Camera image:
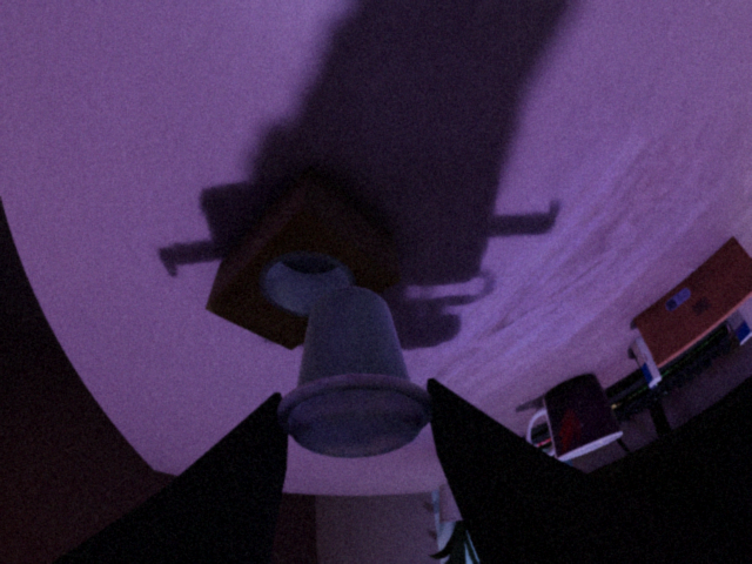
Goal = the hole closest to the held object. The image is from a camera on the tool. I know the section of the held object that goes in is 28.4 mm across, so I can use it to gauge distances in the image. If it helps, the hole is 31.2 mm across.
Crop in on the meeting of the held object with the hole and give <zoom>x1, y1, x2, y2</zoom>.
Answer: <zoom>180, 110, 550, 480</zoom>
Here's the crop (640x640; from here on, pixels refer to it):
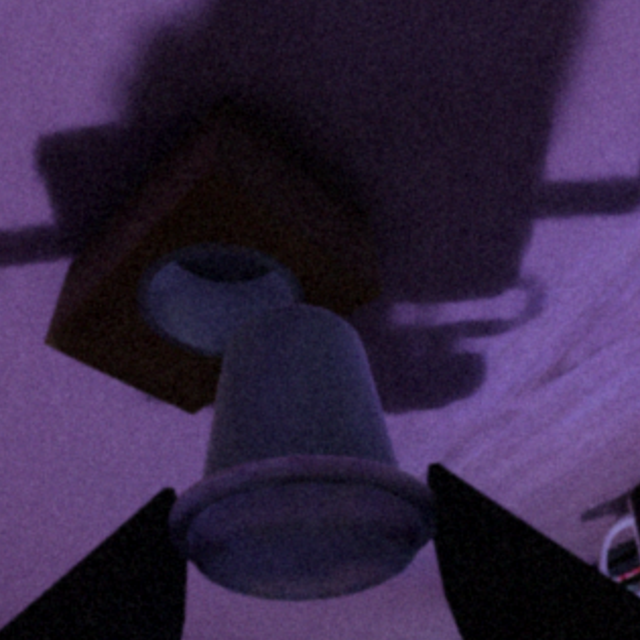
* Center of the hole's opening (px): (220, 306)
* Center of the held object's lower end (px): (293, 351)
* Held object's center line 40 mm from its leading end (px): (306, 558)
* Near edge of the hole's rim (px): (218, 252)
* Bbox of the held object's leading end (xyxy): [226, 299, 360, 394]
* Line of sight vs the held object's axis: 46°
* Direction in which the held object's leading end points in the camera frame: [-0.09, -0.65, 0.76]
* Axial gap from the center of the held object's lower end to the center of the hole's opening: 17 mm
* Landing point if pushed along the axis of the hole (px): (291, 282)
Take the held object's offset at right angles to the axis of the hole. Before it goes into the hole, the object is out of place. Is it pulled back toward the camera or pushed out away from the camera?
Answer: Pulled back
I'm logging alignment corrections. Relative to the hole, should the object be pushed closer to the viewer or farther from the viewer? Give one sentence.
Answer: It should be pushed farther from the viewer.
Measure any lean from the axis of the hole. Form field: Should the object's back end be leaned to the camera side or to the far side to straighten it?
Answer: The back end should be leaned 7° to the far side.
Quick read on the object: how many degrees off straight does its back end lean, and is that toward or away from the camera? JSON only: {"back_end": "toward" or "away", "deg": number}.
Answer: {"back_end": "toward", "deg": 7}
